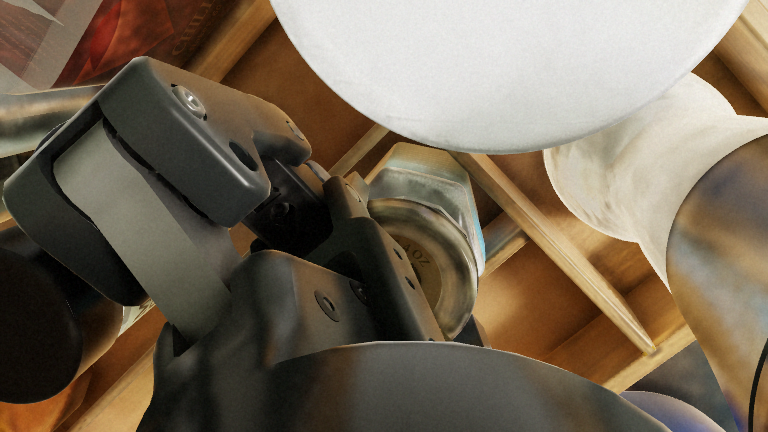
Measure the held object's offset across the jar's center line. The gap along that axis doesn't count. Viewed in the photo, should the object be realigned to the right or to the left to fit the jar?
Right
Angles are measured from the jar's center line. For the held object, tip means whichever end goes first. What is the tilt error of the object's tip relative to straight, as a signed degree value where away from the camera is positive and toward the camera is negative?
-3°
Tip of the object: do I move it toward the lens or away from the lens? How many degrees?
Away from the lens, 3°
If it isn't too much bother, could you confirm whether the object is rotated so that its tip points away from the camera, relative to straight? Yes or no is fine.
No
